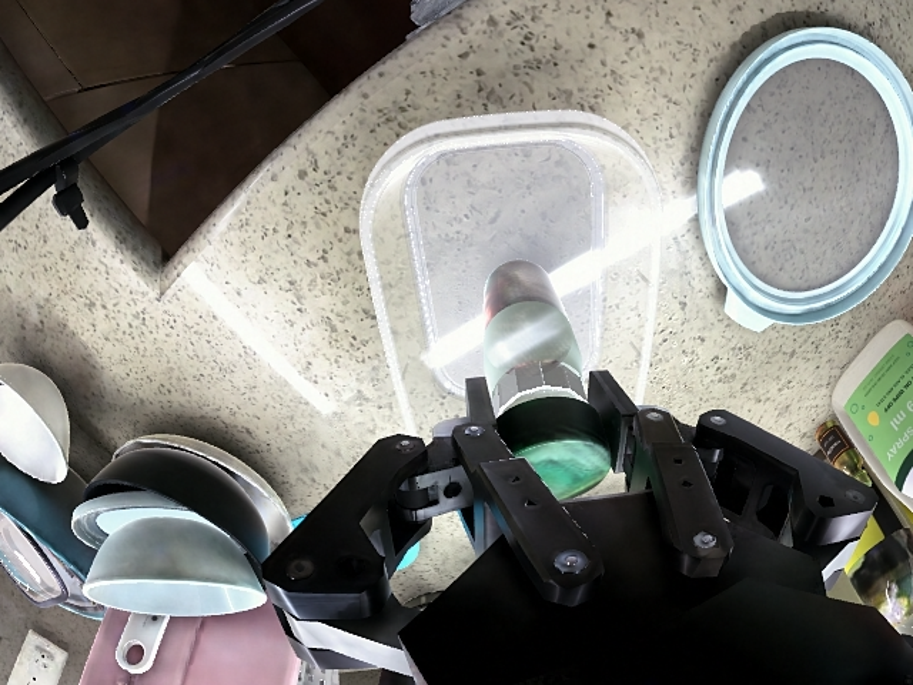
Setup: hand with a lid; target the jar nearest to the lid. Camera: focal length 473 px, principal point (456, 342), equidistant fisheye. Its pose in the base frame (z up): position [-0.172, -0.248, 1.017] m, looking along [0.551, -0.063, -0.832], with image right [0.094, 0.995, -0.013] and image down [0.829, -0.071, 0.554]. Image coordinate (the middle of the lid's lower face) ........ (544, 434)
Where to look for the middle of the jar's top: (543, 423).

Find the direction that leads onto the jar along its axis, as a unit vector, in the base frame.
[0.00, 0.00, -1.00]
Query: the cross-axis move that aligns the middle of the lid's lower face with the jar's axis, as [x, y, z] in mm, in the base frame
[2.9, 1.0, 0.0]
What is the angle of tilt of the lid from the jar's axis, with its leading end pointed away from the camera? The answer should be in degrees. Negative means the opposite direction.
-8.7
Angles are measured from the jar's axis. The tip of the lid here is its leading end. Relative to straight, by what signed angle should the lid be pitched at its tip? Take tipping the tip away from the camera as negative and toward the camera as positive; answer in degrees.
-8.7°
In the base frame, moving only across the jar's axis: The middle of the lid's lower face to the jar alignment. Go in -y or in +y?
+y
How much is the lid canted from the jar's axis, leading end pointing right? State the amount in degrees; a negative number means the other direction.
-1.0
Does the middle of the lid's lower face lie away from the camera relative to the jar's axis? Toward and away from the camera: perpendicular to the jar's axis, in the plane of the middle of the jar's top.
No
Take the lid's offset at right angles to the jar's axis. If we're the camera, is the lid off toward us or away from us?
toward us
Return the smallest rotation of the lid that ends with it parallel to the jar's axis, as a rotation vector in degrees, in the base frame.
[2, -8, 0]
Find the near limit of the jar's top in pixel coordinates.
(536, 386)
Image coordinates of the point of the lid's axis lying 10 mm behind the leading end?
(548, 458)
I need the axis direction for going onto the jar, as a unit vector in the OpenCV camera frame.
[0.01, -0.55, 0.83]
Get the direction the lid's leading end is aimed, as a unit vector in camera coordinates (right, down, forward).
[-0.04, -0.67, 0.74]
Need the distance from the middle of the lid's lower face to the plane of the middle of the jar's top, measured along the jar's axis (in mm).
8
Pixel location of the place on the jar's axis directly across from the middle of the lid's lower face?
(546, 440)
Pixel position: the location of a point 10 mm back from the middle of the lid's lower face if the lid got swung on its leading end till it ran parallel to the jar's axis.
(547, 455)
